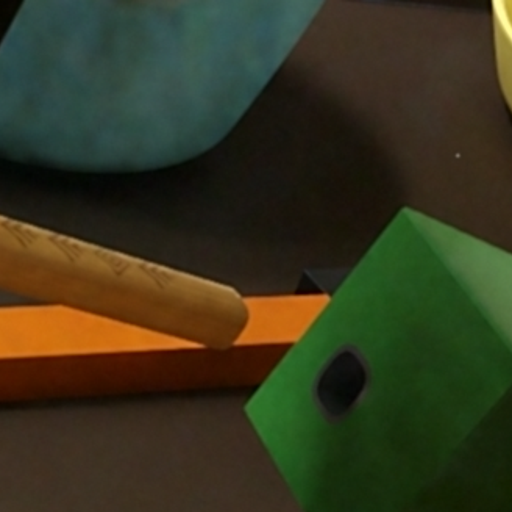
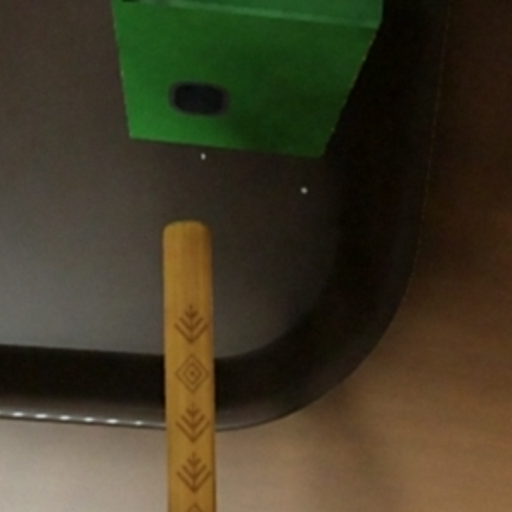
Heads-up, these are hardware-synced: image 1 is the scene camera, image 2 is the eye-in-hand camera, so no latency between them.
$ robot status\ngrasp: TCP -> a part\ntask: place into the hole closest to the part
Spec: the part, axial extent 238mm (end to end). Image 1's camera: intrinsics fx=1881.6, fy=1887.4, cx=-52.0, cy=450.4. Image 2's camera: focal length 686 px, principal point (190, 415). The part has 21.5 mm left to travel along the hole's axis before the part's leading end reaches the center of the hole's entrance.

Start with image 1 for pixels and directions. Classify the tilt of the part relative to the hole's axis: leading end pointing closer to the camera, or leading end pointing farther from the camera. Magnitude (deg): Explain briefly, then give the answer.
Leading end at (230, 320)
20 mm back along its center line: (109, 284)
If it were straight, that would be at (102, 271)
The difference has a component of 10.2 px closer to the camera
At about 4.78 px/mm, that's 10.2 / 4.78 = 2.1 mm
Its tail end leans asin(2.1 / 20) = 6° that way, so its leading end points farther from the camera
Final answer: 6 degrees farther
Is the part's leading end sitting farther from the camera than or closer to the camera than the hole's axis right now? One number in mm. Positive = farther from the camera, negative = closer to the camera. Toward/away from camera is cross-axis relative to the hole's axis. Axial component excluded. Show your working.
Image 1: leading end at (230, 320), hole at (341, 383)
Image 2: leading end at (186, 227), hole at (199, 99)
Let g be the gap along the axis, d the offset away from image 1's camera, and s the offset downward in image 1
s ≈ -2.5 mm
In image 1 it looks 15.1 mm out along the axis: 0.75 g + 0.66 d = 15.1
In image 2 it looks 0.2 mm across the axis (right is positive): -0.89 d + 0.46 s = 0.2
Solving: g = 21.5 mm, d = -1.5 mm
Final answer: -1.5
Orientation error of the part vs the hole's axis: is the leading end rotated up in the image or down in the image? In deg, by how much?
3 degrees up
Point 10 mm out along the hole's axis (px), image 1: (284, 362)
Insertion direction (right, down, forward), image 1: [0.82, 0.25, 0.51]
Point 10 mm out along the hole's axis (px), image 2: (192, 161)
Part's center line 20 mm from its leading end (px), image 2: (189, 361)
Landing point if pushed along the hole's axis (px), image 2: (201, 89)
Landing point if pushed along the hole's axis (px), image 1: (355, 368)
